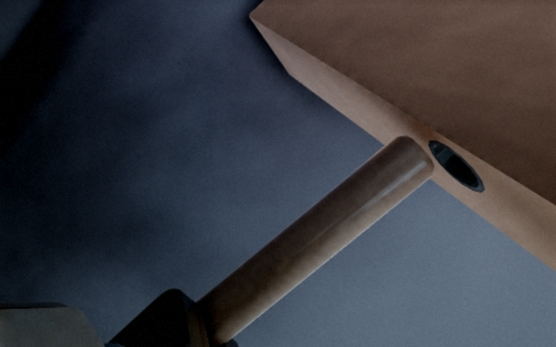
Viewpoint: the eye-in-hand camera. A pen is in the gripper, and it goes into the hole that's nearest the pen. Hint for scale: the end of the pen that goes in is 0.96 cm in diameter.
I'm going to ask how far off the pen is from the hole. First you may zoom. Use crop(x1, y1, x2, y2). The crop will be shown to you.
crop(270, 0, 530, 260)
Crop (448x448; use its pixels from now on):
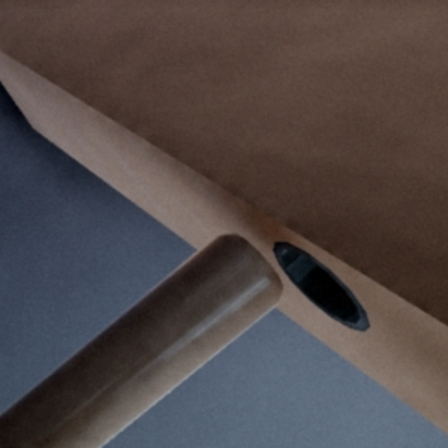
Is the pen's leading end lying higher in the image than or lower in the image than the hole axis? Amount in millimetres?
Higher, 6 mm
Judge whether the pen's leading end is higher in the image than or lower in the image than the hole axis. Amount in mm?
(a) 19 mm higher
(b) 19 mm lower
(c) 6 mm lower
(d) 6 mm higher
d
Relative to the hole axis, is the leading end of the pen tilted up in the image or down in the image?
Down
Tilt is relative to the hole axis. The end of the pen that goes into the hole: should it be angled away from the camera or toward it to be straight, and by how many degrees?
Away from the camera, 2°
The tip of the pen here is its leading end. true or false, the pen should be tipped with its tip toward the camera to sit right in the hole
false
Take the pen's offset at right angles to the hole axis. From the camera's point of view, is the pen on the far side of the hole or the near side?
The near side
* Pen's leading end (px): (256, 261)
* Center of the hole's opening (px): (319, 286)
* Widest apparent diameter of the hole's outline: 102 px
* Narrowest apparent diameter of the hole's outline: 29 px
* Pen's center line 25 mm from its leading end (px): (73, 411)
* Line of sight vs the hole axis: 74°
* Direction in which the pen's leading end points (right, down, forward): [0.76, -0.64, -0.07]
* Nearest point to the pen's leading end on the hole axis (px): (296, 306)
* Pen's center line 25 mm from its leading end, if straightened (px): (79, 420)
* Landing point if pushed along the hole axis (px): (279, 240)
